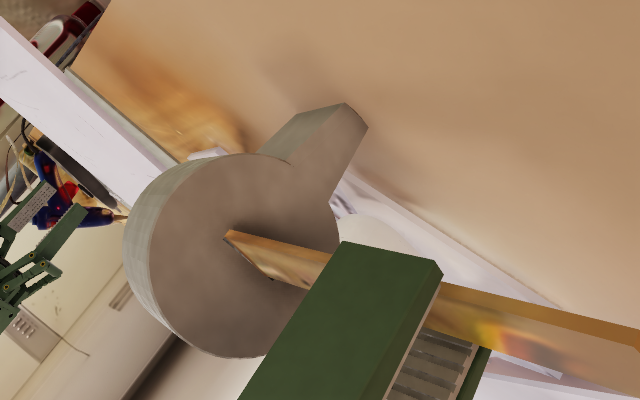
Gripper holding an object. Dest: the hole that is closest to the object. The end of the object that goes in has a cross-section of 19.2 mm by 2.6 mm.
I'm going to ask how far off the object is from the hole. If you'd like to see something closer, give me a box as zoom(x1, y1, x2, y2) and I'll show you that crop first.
zoom(150, 170, 340, 360)
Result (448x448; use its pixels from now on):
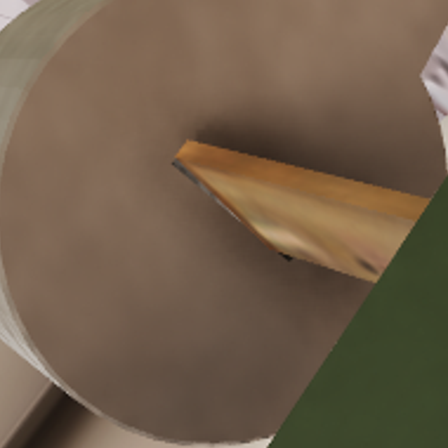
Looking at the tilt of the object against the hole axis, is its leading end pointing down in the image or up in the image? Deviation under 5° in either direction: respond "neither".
neither
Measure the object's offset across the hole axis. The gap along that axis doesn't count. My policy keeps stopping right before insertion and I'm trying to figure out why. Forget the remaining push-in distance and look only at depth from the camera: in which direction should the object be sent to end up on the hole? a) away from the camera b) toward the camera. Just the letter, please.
a
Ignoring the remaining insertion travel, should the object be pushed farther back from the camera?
Yes.
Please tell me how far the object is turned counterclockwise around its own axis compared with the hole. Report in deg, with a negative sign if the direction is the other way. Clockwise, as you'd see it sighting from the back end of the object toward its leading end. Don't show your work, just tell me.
-1
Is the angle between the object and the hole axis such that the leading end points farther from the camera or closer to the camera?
Closer
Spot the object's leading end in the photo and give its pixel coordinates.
(226, 195)
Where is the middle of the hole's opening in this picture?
(240, 203)
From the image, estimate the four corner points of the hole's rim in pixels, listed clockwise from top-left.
(188, 141), (305, 240), (289, 262), (171, 164)
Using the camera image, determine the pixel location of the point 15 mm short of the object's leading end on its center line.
(312, 219)
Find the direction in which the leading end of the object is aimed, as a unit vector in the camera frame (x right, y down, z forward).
[-0.72, -0.12, 0.69]
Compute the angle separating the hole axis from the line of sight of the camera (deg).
23
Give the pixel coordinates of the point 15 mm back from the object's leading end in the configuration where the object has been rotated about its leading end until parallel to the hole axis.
(277, 208)
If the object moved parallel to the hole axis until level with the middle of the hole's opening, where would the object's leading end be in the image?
(213, 191)
